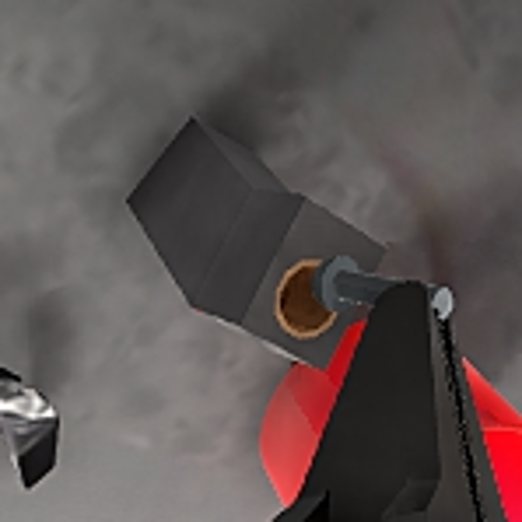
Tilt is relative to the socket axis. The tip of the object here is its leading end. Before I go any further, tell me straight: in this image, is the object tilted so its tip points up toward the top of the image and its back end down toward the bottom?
No
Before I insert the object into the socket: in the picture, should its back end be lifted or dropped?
Dropped
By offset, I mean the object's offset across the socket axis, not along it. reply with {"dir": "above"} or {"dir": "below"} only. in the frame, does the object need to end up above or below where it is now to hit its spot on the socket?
{"dir": "below"}
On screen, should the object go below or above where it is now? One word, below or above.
below
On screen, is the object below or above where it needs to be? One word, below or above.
above
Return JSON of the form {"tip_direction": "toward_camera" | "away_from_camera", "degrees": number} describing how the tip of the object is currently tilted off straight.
{"tip_direction": "toward_camera", "degrees": 11}
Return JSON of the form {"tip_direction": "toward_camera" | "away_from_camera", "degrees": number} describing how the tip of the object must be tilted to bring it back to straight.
{"tip_direction": "away_from_camera", "degrees": 11}
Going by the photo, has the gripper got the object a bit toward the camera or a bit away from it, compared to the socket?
A bit toward the camera, 4 mm.
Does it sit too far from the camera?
No.
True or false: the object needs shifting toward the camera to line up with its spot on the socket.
False
